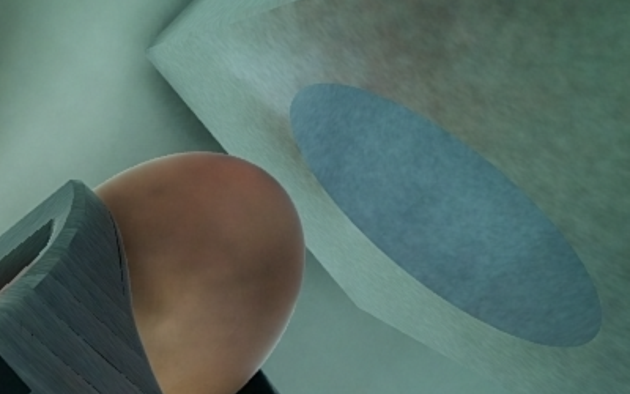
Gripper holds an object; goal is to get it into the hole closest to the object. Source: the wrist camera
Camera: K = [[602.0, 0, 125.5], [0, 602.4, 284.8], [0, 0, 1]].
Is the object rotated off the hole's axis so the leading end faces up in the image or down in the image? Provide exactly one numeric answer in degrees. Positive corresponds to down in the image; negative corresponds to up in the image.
1

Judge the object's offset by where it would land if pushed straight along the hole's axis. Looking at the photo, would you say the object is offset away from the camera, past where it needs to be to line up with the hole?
Yes

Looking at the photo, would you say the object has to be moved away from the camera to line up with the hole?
No

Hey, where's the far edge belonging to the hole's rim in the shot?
(373, 243)

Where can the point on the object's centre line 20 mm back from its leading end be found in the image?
(187, 266)

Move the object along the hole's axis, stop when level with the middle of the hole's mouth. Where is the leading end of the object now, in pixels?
(296, 164)

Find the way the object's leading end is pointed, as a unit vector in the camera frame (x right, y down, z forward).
[0.73, -0.68, -0.07]

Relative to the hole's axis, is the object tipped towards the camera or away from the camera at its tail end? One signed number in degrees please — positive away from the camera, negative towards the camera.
0

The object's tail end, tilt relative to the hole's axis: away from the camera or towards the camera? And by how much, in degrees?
0 degrees

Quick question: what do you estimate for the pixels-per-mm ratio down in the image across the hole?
8.1

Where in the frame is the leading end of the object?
(276, 183)

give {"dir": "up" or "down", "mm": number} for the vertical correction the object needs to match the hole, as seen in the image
{"dir": "down", "mm": 18}

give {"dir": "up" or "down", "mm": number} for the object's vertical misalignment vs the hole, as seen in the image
{"dir": "up", "mm": 18}

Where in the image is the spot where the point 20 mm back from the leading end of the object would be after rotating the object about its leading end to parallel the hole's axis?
(190, 268)

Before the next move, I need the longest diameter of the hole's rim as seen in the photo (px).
384

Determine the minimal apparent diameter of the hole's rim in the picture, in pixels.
138

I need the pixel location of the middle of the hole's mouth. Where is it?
(420, 219)

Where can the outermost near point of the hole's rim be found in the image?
(507, 177)

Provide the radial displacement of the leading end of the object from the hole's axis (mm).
27
